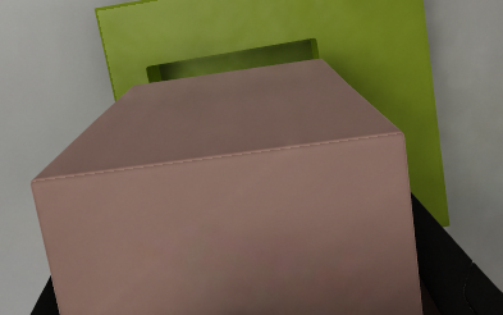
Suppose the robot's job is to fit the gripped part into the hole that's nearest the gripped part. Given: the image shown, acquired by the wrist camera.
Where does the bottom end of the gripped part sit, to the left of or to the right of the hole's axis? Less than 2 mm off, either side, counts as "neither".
neither
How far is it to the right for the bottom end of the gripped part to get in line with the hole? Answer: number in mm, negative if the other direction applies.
1
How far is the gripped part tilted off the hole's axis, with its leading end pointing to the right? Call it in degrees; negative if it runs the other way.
-1
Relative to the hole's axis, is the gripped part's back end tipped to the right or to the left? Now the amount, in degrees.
right, 1°
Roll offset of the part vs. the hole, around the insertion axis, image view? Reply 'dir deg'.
cw 2
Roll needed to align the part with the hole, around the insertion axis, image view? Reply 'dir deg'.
ccw 2
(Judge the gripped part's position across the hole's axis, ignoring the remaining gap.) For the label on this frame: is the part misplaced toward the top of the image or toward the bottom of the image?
Bottom
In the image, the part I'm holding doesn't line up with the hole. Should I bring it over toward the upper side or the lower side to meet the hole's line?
upper
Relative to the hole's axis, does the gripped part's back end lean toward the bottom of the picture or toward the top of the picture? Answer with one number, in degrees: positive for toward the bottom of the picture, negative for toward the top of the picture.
-1
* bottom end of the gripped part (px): [241, 161]
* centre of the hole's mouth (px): [246, 133]
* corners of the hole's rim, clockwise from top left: [145, 66], [316, 37], [341, 196], [178, 224]
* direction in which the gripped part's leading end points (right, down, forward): [-0.04, -0.18, 0.98]
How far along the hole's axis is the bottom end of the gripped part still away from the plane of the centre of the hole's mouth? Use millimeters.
Can't tell exactly from nearly end-on: about 27 to 52 mm. A look from the side would settle it.
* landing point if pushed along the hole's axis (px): [242, 137]
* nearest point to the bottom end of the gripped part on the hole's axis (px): [245, 156]
